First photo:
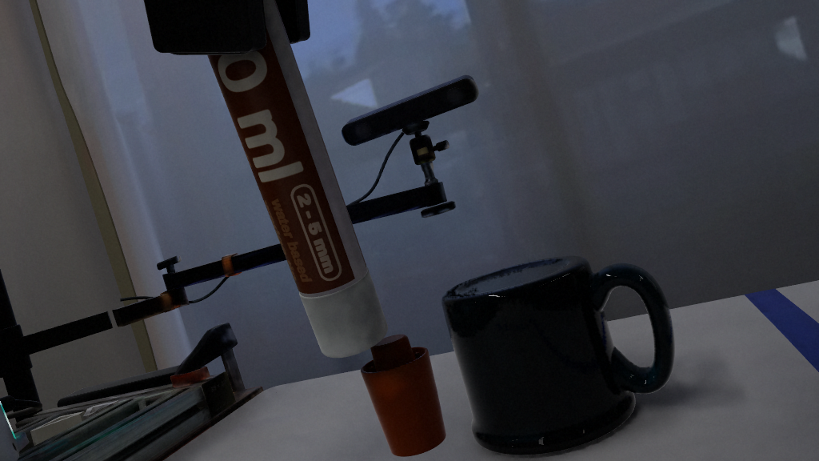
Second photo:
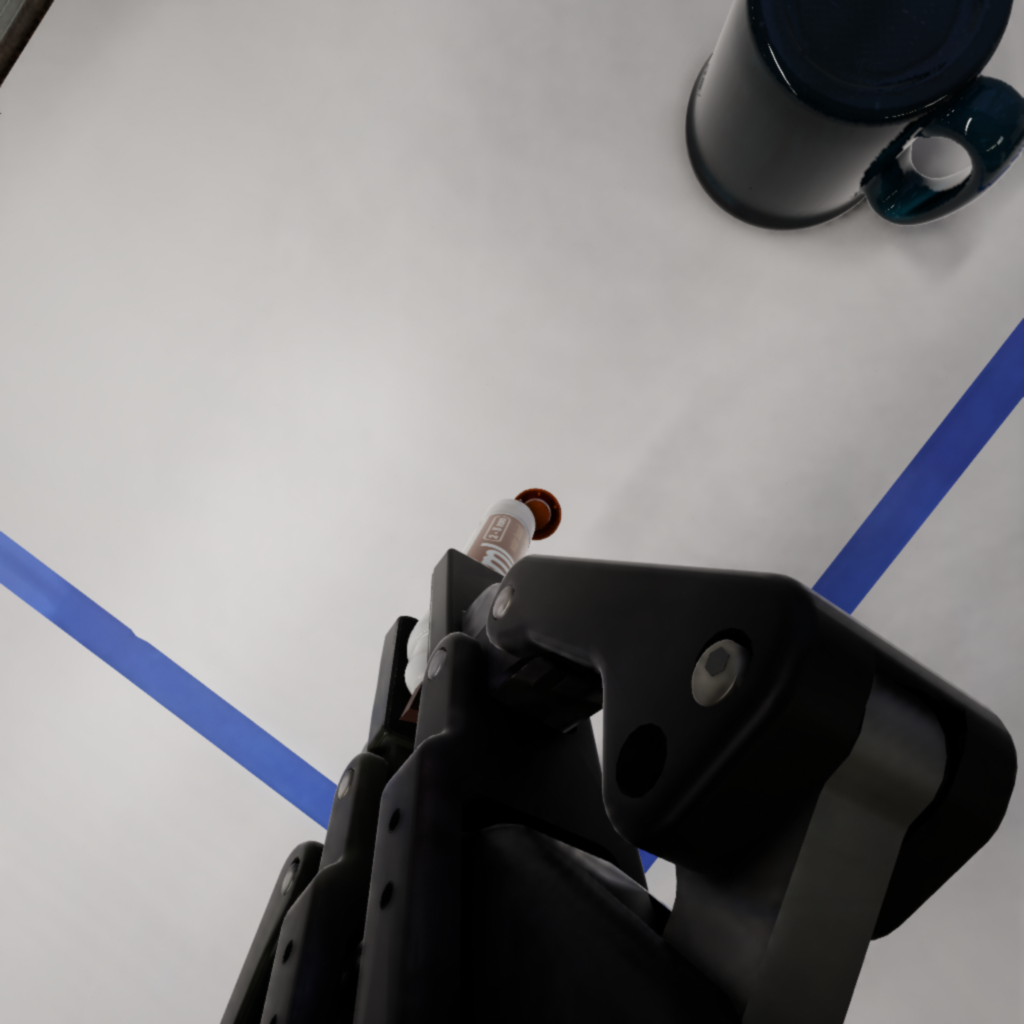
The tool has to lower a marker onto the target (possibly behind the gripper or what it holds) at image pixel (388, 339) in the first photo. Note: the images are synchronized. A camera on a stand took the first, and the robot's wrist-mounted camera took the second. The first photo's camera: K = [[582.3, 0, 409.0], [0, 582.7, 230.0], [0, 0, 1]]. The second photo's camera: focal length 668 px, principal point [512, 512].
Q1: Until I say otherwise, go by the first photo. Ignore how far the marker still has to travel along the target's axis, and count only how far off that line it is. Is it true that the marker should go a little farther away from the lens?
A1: Yes
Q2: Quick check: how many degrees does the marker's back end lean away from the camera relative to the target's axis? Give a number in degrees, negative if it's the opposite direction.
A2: -15
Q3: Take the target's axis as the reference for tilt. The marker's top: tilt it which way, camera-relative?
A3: Away from the camera.
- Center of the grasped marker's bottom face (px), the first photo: [354, 338]
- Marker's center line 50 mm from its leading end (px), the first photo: [285, 147]
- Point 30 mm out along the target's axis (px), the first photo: [355, 228]
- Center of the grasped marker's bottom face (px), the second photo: [509, 523]
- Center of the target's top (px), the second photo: [534, 515]
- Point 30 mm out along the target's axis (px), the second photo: [533, 520]
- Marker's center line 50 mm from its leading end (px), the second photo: [482, 580]
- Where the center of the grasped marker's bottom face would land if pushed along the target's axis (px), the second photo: [510, 522]
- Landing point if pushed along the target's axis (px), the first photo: [359, 352]
